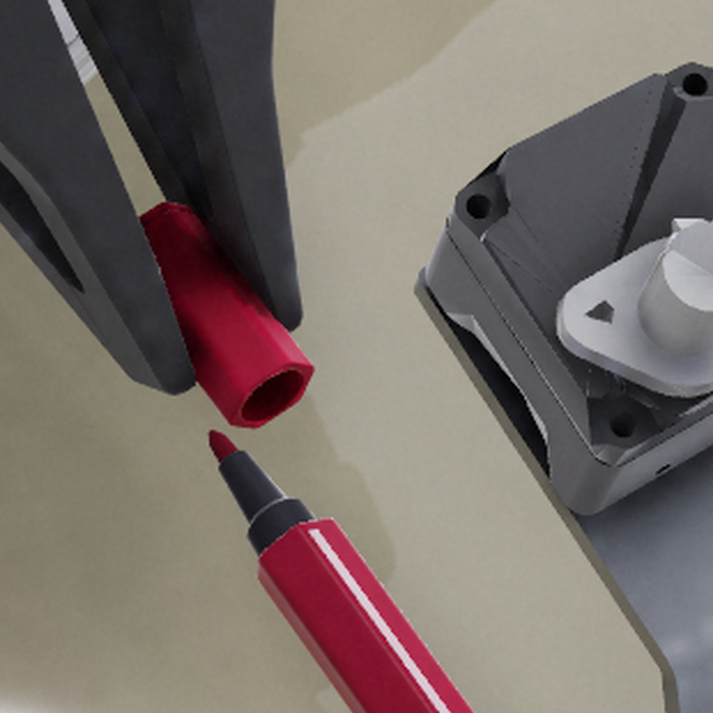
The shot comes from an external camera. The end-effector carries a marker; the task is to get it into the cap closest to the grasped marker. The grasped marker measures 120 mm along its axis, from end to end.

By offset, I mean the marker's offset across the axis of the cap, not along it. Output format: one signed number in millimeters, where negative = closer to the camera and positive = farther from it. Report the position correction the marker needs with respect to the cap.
5.8
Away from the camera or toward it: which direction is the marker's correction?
Away from the camera.
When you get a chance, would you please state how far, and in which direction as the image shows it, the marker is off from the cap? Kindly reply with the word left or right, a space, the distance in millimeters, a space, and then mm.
left 7.8 mm
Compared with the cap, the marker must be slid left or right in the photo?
Right
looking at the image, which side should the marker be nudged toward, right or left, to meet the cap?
right
